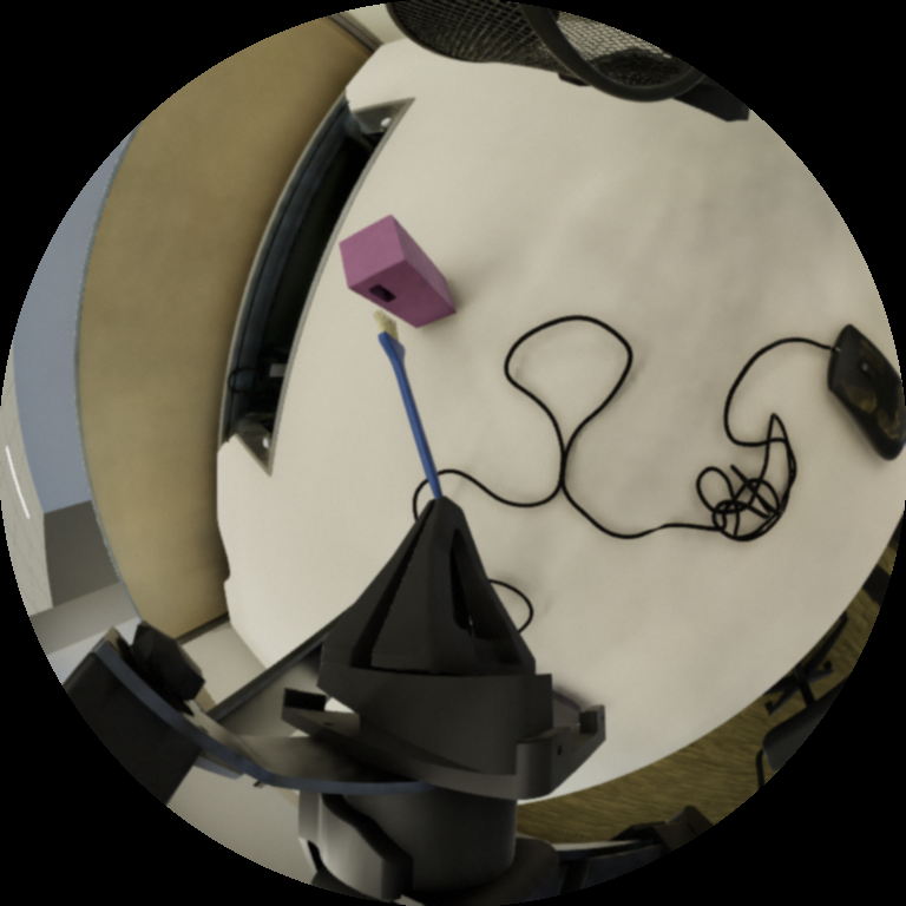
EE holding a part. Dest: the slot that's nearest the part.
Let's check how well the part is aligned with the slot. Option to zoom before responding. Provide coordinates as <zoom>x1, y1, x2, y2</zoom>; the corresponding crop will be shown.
<zoom>270, 260, 480, 470</zoom>
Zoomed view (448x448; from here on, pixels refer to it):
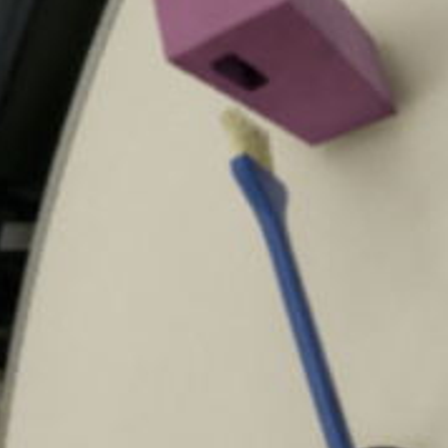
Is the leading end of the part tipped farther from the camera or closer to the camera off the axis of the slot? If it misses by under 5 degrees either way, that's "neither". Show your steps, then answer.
If it were straight, the part would be seen about 65° from end-on
It's seen about 52° from end-on
Its back end leans 65 - 52 = 13° closer to the camera, so its leading end points farther from the camera
Answer: Farther
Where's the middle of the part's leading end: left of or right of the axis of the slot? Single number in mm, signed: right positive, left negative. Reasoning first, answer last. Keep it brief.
Leading end at (244,122), slot at (240,73)
Gap along the axis ≈ 14.2 mm
Pushed straight in, it lands at (232,76)
Its miss has a component of 9.0 px left
Scale that way ≈ 3.86 px/mm
Offset = 9.0 / 3.86 = 2.3 mm
Answer: -2.3
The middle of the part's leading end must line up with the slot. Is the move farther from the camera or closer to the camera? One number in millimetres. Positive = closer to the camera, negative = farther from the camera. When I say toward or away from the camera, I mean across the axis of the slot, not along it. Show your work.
Leading end at (244,122), slot at (240,73)
Gap along the axis ≈ 14.2 mm
Pushed straight in, it lands at (232,76)
Its miss has a component of 1.0 px farther from the camera
Scale that way ≈ 1.77 px/mm
Offset = 1.0 / 1.77 = 0.6 mm
Answer: 0.6
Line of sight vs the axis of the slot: 61 degrees
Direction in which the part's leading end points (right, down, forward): [-0.31, -0.93, 0.19]
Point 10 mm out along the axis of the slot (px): (249,105)
